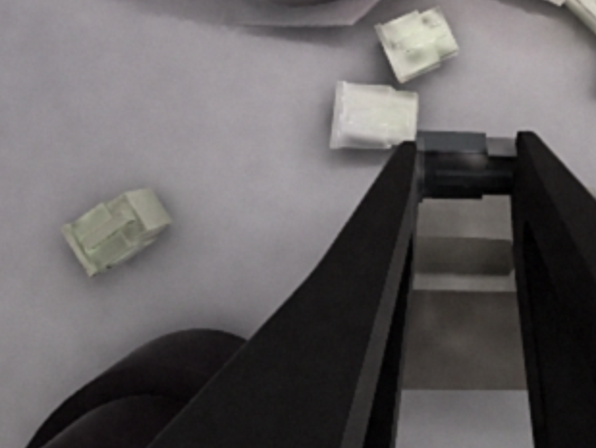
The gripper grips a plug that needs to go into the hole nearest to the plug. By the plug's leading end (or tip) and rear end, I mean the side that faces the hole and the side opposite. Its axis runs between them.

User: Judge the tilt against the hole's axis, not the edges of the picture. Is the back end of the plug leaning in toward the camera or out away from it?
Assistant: toward
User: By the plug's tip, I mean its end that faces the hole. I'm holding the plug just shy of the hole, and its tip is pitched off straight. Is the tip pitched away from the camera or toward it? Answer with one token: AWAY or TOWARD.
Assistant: AWAY
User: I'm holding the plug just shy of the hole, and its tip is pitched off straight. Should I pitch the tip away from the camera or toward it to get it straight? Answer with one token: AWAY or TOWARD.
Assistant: TOWARD
